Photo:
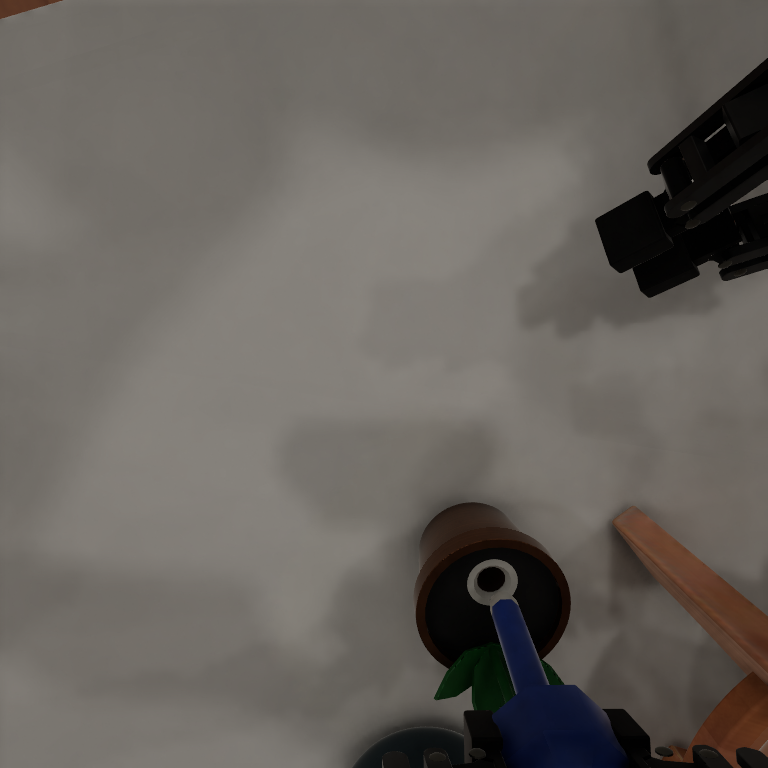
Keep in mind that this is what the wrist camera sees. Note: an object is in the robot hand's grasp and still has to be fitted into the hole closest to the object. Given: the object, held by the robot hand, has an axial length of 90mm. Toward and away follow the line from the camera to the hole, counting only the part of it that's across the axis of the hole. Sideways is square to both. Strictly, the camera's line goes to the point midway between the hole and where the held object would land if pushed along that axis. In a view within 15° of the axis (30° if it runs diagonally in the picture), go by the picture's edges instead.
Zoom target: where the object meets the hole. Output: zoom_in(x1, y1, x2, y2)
zoom_in(420, 510, 590, 680)
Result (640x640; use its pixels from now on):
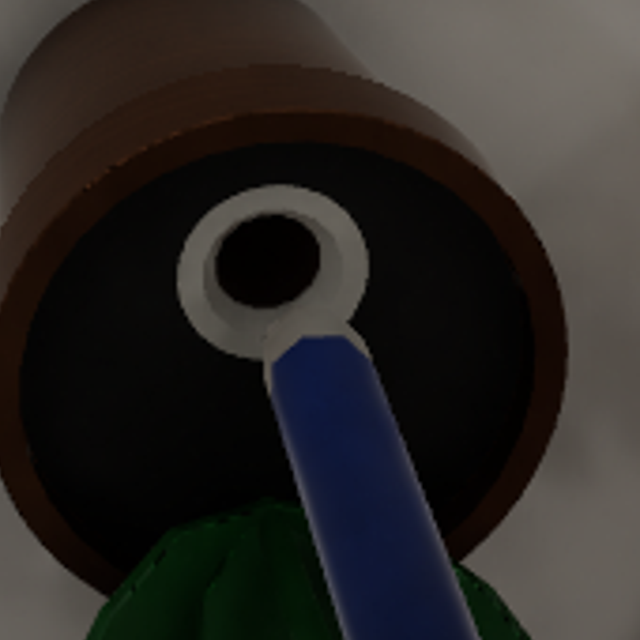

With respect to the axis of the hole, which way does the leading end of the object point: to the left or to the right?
Right

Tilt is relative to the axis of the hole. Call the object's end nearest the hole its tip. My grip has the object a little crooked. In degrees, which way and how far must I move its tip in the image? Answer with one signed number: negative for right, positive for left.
3°

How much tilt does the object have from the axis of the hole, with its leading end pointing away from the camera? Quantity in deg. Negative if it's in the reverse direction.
1

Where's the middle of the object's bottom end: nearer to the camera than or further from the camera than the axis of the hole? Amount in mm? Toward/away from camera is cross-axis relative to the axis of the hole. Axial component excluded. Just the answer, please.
Nearer, 7.3 mm

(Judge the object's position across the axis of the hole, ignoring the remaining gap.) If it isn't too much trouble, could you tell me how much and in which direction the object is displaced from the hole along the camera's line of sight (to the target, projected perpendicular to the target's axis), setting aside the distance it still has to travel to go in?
7.3 mm toward the camera
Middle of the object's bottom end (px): [307, 341]
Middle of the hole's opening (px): [272, 273]
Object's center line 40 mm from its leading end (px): [400, 606]
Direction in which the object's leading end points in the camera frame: [-0.01, -0.22, 0.97]
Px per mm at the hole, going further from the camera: 7.8

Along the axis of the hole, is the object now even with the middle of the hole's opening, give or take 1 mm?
No
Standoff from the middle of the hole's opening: 24.2 mm
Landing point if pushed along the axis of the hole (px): [254, 219]
